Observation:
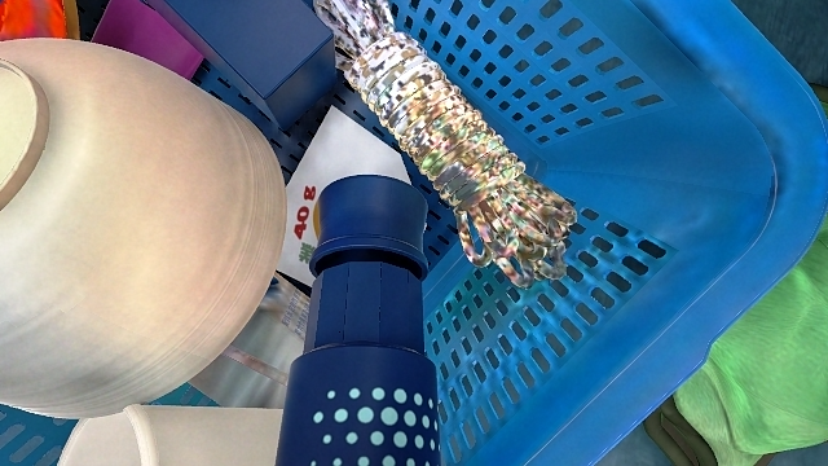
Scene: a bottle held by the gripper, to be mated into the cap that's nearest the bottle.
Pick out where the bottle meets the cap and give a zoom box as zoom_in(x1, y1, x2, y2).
zoom_in(240, 126, 580, 466)
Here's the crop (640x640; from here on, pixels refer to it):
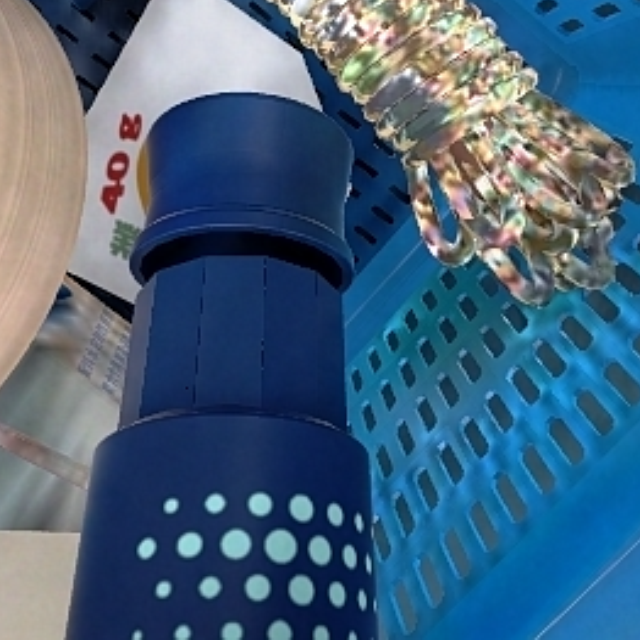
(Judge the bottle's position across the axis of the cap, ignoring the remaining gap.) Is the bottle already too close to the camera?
Yes
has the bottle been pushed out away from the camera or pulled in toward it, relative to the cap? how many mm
pulled in toward the camera, 5.2 mm
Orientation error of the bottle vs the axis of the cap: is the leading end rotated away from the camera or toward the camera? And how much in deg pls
away, 7°
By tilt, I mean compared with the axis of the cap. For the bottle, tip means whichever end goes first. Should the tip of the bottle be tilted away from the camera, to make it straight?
No
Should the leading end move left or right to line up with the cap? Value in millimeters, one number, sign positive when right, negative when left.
-0.1
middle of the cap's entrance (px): (242, 276)
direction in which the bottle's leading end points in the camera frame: [-0.02, -0.81, 0.58]
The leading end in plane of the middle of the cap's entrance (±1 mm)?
no
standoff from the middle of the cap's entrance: 9.1 mm
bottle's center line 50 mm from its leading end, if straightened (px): (223, 581)
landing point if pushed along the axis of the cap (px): (243, 266)
